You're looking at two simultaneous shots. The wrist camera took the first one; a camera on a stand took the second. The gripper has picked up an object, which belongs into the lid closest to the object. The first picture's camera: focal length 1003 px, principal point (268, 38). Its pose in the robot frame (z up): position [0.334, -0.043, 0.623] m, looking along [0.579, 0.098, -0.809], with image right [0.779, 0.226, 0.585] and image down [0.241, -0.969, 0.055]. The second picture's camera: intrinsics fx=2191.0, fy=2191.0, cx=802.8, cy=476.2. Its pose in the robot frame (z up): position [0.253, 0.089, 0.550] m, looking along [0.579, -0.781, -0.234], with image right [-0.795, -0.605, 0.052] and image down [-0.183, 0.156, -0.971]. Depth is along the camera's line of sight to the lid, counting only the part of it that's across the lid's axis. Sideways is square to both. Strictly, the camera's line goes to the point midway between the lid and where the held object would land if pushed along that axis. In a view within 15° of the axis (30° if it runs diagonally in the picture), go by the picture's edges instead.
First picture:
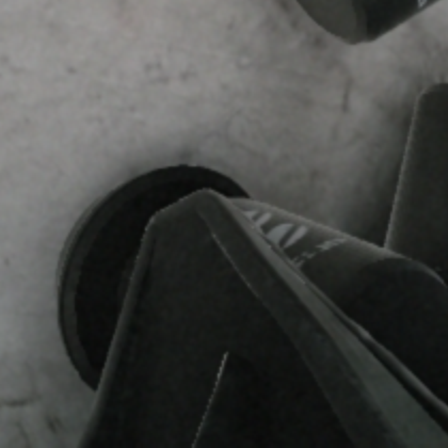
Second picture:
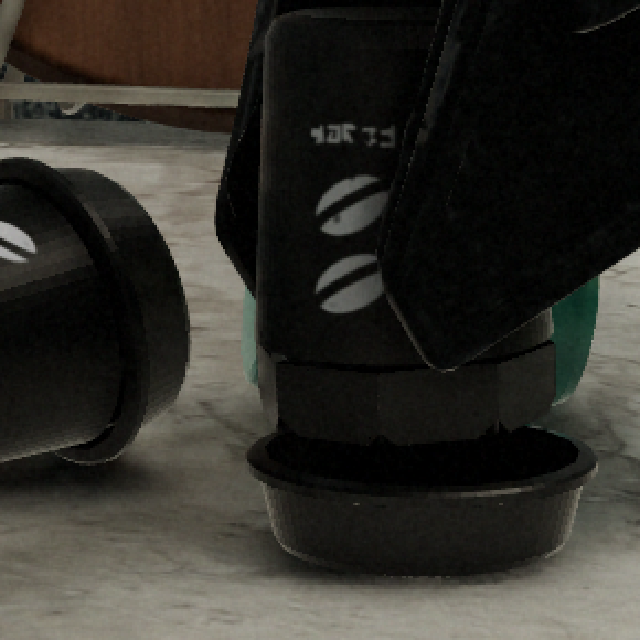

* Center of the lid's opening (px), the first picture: (175, 288)
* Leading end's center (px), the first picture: (204, 297)
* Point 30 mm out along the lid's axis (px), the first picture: (298, 349)
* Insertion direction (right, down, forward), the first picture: [-0.59, -0.05, 0.81]
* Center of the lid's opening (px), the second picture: (424, 449)
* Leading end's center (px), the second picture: (407, 409)
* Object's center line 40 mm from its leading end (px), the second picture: (393, 22)
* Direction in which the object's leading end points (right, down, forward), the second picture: [-0.01, 0.96, 0.27]
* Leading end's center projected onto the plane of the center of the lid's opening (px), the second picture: (407, 444)
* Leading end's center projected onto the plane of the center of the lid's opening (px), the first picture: (191, 291)
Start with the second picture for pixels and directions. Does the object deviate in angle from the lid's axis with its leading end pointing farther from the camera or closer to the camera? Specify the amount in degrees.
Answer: Farther, 2°
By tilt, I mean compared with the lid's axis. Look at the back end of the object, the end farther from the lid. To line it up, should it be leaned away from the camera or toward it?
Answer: Away
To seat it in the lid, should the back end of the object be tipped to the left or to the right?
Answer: right
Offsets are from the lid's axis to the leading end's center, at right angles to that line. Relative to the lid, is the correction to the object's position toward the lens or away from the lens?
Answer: Toward the lens
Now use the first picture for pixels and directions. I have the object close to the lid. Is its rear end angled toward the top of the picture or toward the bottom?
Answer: Top
